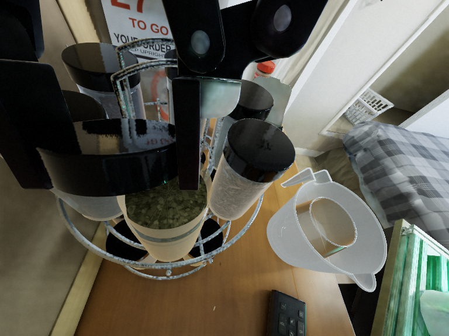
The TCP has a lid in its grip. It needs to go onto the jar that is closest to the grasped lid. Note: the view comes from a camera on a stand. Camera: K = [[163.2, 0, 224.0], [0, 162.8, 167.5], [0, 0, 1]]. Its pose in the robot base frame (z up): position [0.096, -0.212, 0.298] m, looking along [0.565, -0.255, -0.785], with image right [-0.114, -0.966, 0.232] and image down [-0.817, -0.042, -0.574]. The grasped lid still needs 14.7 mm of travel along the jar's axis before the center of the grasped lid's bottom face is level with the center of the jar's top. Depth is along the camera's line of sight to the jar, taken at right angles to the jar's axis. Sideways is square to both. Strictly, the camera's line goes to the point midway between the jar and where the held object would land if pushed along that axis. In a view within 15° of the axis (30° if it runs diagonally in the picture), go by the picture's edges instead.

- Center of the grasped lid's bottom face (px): (128,162)
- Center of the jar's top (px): (168,191)
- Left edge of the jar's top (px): (124,203)
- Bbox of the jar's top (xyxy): [124, 160, 206, 231]
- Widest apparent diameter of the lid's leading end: 138 px
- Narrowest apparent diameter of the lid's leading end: 51 px
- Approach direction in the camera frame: [-0.23, 0.57, 0.78]
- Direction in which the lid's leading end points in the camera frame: [-0.10, 0.88, 0.46]
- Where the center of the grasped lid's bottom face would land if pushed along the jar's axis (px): (135,181)
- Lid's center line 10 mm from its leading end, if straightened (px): (122,145)
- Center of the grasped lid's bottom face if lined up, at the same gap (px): (167,175)
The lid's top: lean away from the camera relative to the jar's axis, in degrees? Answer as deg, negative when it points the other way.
27
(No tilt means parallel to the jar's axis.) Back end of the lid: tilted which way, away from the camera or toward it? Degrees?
Away from the camera, 27°
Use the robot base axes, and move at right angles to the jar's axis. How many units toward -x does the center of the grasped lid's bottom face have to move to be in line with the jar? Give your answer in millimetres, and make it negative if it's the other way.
5.5
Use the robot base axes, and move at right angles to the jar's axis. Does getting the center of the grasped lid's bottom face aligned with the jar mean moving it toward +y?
No
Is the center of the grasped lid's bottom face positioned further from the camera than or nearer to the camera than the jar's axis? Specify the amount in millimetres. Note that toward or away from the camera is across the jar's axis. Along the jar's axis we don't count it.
Further, 9.9 mm
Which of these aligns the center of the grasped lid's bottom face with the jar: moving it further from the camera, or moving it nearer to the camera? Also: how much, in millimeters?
Nearer, 9.9 mm
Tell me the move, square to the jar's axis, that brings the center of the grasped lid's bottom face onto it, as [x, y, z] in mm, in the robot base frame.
[-5.5, -15.3, 0.0]
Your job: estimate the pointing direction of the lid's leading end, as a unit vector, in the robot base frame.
[-0.45, -0.06, -0.89]
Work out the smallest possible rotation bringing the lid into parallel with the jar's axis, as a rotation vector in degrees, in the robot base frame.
[3, -27, 0]
